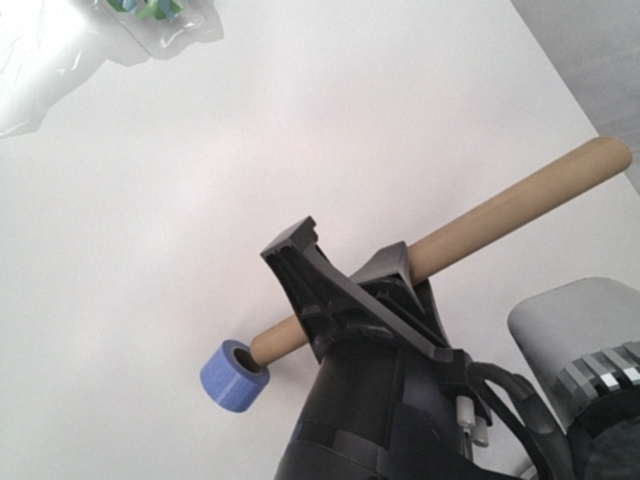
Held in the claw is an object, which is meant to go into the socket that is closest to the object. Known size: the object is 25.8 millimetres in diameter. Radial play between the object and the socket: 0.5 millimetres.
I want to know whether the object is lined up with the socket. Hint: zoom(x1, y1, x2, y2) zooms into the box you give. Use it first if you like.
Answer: zoom(220, 290, 320, 390)
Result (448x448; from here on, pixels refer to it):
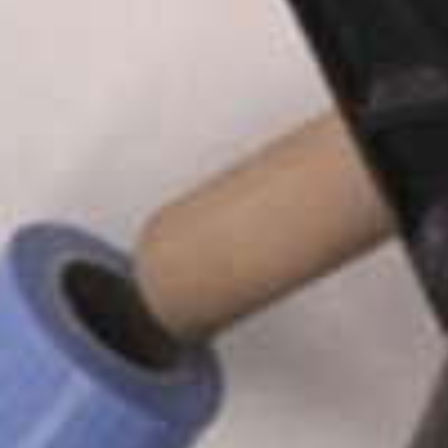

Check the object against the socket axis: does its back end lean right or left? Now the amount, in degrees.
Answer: 19° right

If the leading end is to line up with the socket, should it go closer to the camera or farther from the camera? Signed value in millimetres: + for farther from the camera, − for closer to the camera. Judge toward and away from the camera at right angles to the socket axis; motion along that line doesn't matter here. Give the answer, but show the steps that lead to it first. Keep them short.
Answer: Leading end at (176, 276), socket at (121, 315)
Gap along the axis ≈ 5.3 mm
Pushed straight in, it lands at (157, 299)
Its miss has a component of 35.3 px farther from the camera
Scale that way ≈ 2.25 px/mm
Offset = 35.3 / 2.25 = 15.7 mm
Answer: -15.7

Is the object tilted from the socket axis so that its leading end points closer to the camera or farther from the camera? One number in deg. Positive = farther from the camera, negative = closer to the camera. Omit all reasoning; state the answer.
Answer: +20

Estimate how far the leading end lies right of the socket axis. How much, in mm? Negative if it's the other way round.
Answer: +3.4

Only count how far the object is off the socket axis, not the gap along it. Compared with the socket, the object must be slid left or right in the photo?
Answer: Left

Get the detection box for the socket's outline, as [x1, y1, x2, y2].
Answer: [59, 260, 181, 373]

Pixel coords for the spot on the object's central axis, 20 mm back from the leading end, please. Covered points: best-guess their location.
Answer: (257, 230)

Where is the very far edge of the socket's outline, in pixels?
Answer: (141, 291)

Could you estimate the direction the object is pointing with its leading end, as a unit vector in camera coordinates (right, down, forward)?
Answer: [-0.82, 0.53, 0.22]

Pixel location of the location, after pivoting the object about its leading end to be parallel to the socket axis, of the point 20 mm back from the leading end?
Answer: (244, 191)
